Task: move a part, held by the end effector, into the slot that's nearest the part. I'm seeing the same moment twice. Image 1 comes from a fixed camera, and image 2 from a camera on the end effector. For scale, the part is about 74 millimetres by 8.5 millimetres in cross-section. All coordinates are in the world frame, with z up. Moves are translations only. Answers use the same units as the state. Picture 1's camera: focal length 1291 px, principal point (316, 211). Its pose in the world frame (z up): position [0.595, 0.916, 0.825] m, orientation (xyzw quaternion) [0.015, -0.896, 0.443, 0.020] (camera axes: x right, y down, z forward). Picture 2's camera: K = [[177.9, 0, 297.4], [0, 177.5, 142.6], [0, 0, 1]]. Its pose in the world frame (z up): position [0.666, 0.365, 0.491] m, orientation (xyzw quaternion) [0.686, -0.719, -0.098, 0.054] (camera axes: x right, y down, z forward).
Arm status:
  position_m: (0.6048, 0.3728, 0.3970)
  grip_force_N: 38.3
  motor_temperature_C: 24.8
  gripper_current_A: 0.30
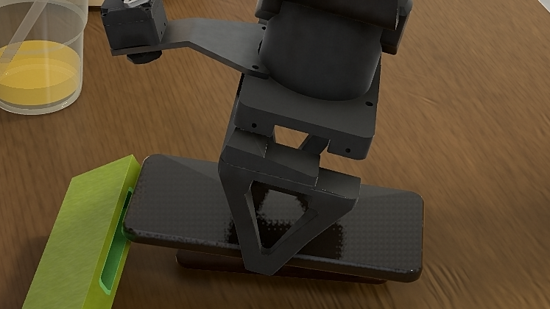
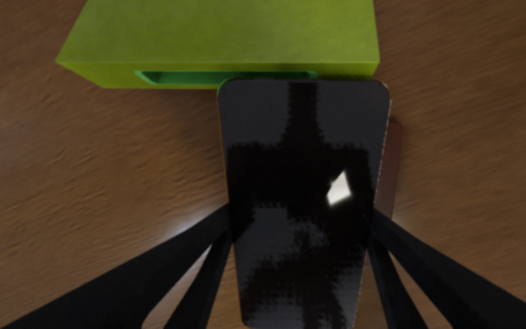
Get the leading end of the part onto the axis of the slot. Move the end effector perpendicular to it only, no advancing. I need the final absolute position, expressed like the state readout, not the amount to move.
(0.6059, 0.4073, 0.3951)
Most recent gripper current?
0.30 A
